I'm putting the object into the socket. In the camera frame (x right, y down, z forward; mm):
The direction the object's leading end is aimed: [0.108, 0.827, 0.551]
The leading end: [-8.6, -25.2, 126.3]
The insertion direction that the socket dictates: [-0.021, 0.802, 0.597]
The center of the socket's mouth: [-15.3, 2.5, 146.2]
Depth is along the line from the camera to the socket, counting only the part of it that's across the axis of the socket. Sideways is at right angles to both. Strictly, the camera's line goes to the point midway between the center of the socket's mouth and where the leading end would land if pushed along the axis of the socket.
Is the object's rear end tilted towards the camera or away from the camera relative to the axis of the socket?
Away

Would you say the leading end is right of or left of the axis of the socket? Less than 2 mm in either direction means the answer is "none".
Right

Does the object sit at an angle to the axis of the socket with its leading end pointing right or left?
Right
